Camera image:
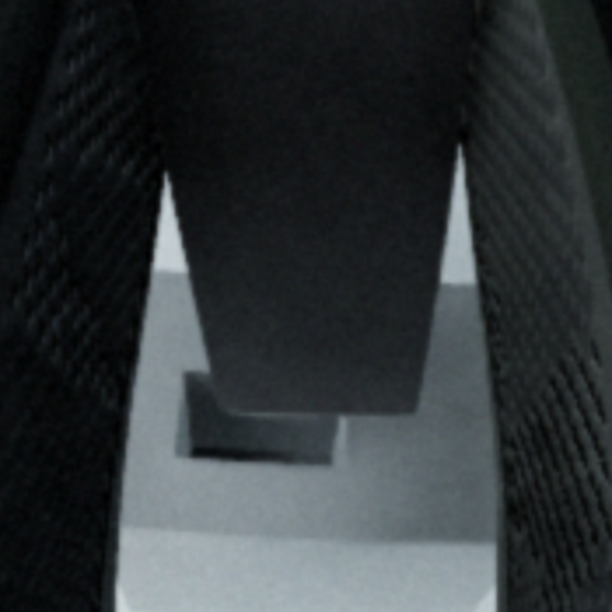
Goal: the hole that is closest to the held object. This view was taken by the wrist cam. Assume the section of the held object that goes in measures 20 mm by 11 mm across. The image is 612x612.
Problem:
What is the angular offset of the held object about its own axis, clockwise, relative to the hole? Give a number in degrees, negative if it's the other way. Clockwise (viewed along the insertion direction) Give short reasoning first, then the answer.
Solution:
Across its leading end, its midline runs from (251,396) to (390,397)
Matched to the hole, that would run from (251,395) to (390,397)
So it's rolled about 0°
Final answer: 0

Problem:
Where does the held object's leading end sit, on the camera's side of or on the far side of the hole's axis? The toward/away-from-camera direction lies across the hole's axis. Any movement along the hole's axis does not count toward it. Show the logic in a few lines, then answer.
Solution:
Leading end at (320,397), hole at (262,418)
Gap along the axis ≈ 17.8 mm
Pushed straight in, it lands at (311,458)
Its miss has a component of 35.4 px towards the camera
Scale that way ≈ 7.29 px/mm
Offset = 35.4 / 7.29 = 4.9 mm
Final answer: camera's side

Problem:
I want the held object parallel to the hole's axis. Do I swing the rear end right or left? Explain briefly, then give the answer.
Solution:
Leading end at (320,397)
50 mm back along its center line: (311,93)
If it were straight, that would be at (363,87)
The difference has a component of 52.1 px left
At about 14.25 px/mm, that's 52.1 / 14.25 = 3.7 mm
Its rear end leans asin(3.7 / 50) = 4° that way, so its leading end points right
Final answer: right

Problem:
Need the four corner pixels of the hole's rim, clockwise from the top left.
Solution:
(182,370), (347,379), (346,466), (174,457)

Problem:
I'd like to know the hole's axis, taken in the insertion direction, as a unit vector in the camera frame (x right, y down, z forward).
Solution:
[-0.02, 0.69, 0.72]

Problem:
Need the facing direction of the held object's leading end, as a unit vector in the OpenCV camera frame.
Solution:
[0.06, 0.68, 0.73]
